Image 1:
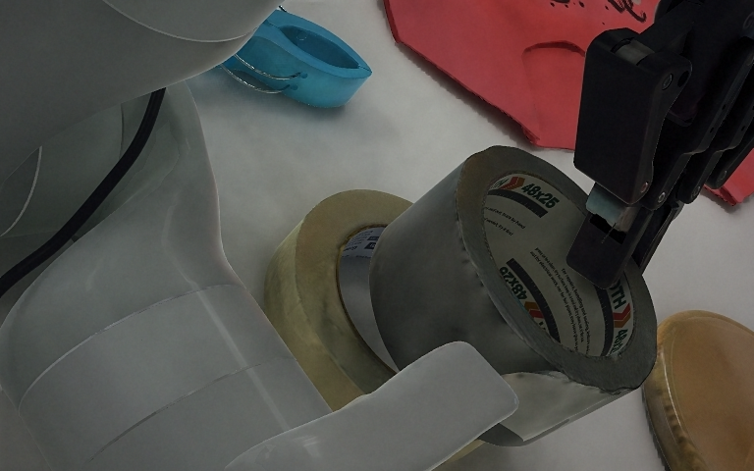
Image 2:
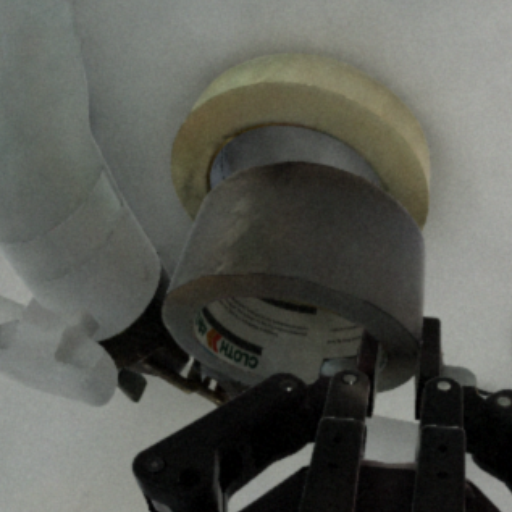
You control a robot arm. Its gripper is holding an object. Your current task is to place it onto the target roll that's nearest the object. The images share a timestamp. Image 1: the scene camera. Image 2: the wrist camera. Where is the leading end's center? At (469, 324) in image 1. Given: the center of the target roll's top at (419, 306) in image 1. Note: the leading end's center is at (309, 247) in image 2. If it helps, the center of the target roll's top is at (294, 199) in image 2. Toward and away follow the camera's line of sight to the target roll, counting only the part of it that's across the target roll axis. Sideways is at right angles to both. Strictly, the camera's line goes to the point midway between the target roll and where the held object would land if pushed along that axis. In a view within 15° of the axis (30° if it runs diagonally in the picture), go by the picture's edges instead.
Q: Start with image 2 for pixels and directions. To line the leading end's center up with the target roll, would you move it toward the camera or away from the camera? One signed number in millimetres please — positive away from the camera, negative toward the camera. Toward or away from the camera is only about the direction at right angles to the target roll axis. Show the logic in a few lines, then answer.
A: Image 2: leading end at (309, 247), target roll at (294, 199)
Image 1: leading end at (469, 324), target roll at (419, 306)
Let g be the gap along the axis, d the offset away from image 2's camera, and s the offset to the right in image 2
s ≈ 11.9 mm
In image 2 it looks 17.8 mm out along the axis: 0.71 g + 0.7 d - 0.03 s = 17.8
In image 1 it looks 10.2 mm out along the axis: 0.78 g - 0.35 d + 0.51 s = 10.2
Solving: g = 11.6 mm, d = 14.1 mm
Final answer: -14.1
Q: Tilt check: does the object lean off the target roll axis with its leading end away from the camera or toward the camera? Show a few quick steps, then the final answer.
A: Leading end at (309, 247)
50 mm back along its center line: (288, 348)
If it were straight, that would be at (284, 344)
The difference has a component of 3.3 px away from the camera
At about 1.22 px/mm, that's 3.3 / 1.22 = 2.7 mm
Its back end leans asin(2.7 / 50) = 3° that way, so its leading end points toward the camera
Final answer: toward
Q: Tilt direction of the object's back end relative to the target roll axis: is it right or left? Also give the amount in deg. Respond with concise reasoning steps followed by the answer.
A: Leading end at (309, 247)
50 mm back along its center line: (288, 348)
If it were straight, that would be at (284, 344)
The difference has a component of 4.8 px right
At about 2.62 px/mm, that's 4.8 / 2.62 = 1.8 mm
Its back end leans asin(1.8 / 50) = 2° that way, so its leading end points left
Final answer: right, 2°
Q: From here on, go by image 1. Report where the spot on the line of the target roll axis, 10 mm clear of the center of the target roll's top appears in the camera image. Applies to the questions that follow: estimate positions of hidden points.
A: (434, 293)
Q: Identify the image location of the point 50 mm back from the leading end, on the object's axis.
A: (560, 261)
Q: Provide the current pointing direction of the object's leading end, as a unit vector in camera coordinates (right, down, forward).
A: [-0.61, 0.51, 0.61]
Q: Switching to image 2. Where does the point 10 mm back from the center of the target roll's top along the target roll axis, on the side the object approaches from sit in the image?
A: (289, 216)
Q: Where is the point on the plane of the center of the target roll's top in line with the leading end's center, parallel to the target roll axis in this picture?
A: (314, 228)
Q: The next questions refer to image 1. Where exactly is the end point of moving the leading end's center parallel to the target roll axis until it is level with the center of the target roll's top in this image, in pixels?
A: (451, 338)
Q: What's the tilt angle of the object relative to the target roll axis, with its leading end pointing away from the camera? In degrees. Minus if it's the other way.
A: 0
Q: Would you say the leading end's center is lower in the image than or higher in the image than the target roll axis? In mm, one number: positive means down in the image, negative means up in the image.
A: 18.3
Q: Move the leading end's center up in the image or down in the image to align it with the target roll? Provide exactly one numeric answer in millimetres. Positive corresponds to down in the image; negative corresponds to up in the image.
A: -18.3
